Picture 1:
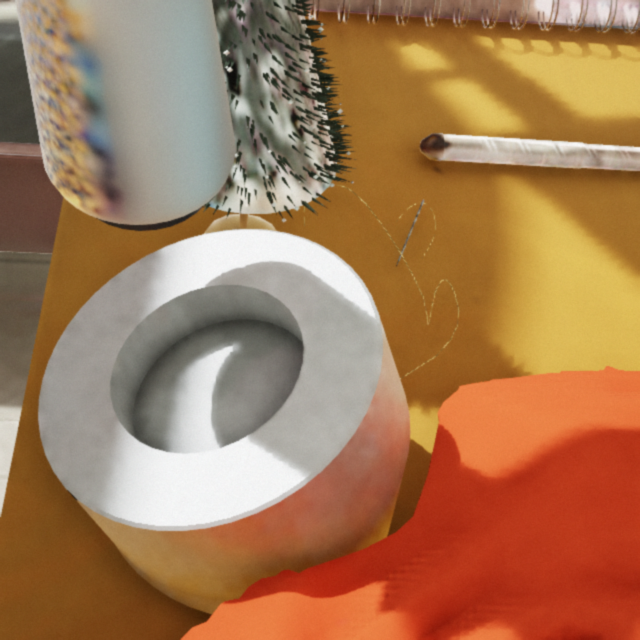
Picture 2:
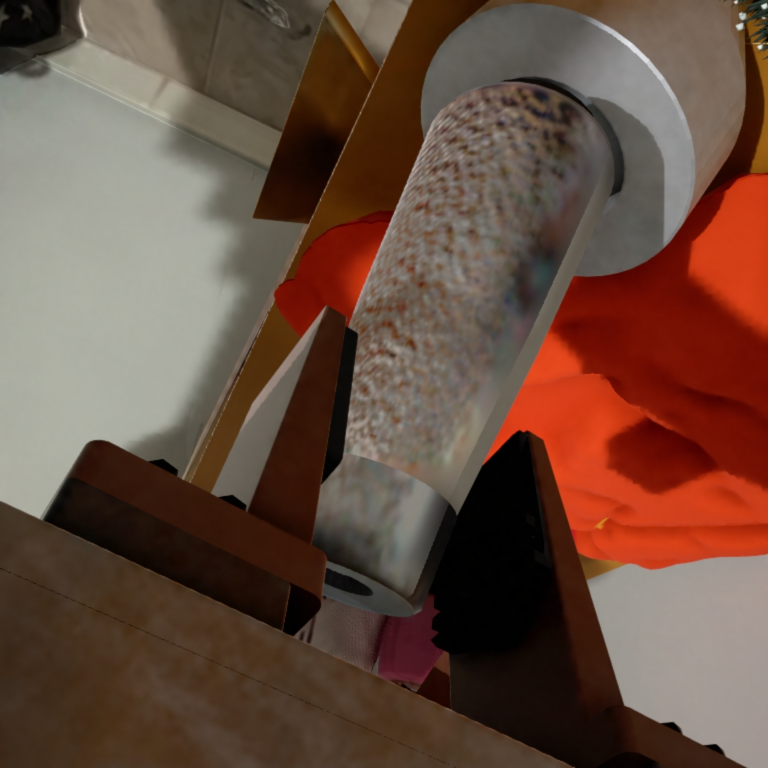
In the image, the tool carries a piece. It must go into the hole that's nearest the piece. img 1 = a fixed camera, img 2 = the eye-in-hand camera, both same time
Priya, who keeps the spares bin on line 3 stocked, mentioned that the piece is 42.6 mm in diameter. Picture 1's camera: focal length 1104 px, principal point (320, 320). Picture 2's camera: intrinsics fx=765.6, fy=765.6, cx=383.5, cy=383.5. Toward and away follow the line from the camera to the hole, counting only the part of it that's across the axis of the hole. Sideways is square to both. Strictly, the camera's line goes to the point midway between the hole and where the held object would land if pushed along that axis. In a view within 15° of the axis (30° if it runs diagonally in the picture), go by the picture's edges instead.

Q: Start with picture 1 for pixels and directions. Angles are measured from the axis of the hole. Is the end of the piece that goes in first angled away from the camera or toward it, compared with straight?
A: away

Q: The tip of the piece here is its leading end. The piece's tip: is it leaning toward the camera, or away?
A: away

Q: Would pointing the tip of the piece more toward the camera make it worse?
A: No

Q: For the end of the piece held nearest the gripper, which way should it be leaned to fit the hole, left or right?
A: left

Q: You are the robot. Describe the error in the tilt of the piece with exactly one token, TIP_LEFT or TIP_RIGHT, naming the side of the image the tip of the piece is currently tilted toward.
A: TIP_LEFT

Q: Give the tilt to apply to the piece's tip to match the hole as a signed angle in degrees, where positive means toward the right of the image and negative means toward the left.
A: +13°

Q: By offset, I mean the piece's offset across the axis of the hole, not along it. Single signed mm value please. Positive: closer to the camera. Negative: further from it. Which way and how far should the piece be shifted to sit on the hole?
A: 30.5

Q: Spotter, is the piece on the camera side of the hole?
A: No
